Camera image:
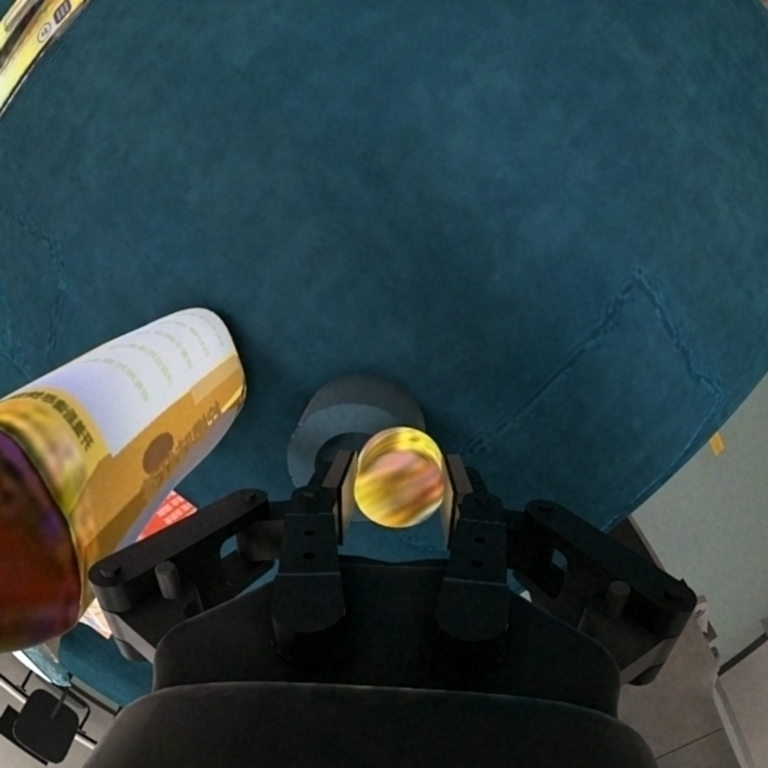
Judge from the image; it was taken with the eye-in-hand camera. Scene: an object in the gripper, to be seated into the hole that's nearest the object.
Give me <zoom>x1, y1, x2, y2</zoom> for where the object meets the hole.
<zoom>290, 320, 590, 620</zoom>
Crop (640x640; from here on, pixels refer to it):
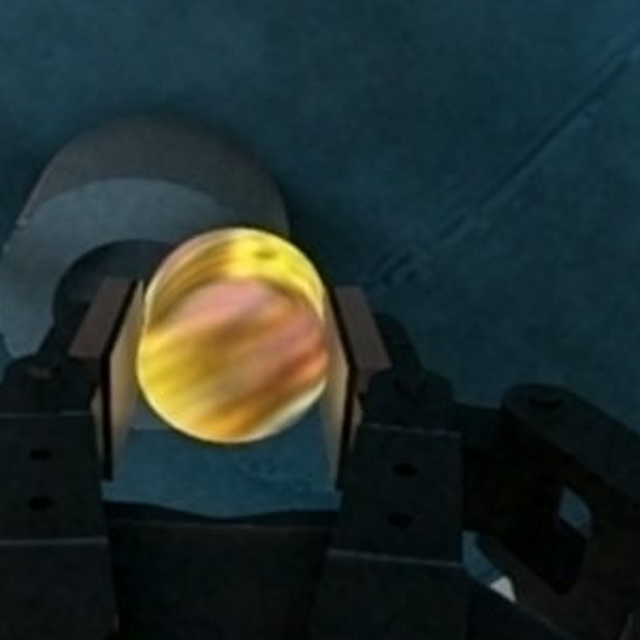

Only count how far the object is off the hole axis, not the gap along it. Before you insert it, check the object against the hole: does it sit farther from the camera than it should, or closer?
Closer

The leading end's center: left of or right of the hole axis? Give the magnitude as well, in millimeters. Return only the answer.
right, 19 mm

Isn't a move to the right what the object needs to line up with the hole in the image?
No

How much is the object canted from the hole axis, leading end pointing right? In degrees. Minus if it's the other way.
1.1

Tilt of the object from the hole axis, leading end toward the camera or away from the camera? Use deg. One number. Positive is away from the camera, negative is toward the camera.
5.3

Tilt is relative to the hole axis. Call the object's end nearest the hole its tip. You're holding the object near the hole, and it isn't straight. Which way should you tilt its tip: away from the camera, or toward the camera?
toward

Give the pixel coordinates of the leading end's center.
(234, 308)

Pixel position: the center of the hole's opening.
(140, 317)

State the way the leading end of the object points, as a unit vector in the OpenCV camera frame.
[0.07, -0.29, 0.96]

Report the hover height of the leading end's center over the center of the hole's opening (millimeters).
13 mm

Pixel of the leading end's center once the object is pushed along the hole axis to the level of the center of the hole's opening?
(235, 273)
